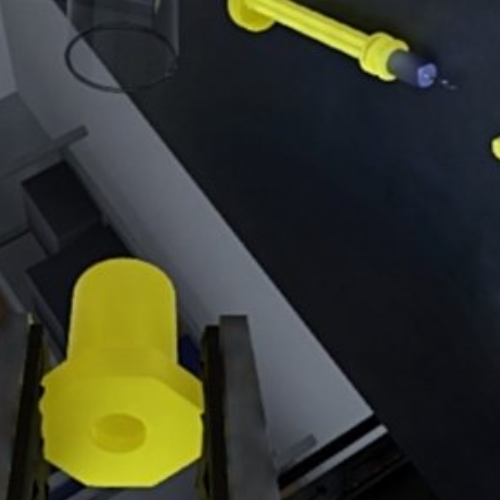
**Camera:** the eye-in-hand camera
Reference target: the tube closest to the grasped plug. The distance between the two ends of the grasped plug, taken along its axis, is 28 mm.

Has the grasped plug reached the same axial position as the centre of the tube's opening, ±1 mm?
no
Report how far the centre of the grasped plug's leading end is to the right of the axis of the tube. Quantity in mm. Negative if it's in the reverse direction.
1.7
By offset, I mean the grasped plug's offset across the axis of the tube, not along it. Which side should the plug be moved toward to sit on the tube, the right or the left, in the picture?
left
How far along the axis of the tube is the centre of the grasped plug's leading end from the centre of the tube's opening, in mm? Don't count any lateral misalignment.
38.2 mm
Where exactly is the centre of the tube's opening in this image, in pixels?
(121, 61)
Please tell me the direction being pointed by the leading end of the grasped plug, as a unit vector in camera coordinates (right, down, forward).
[0.00, -0.62, 0.79]
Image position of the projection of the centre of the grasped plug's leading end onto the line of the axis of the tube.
(114, 267)
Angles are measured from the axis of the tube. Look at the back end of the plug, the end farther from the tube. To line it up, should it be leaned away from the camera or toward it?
Away
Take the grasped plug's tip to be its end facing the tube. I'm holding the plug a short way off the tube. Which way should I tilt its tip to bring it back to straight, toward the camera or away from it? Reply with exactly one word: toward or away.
toward
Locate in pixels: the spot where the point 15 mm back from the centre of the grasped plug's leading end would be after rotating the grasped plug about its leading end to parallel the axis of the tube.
(122, 385)
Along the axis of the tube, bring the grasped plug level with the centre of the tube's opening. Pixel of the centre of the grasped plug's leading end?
(129, 96)
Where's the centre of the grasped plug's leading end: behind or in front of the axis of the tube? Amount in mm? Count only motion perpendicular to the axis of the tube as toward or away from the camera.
10.2 mm behind
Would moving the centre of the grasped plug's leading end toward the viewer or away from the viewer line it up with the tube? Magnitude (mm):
10.2 mm toward
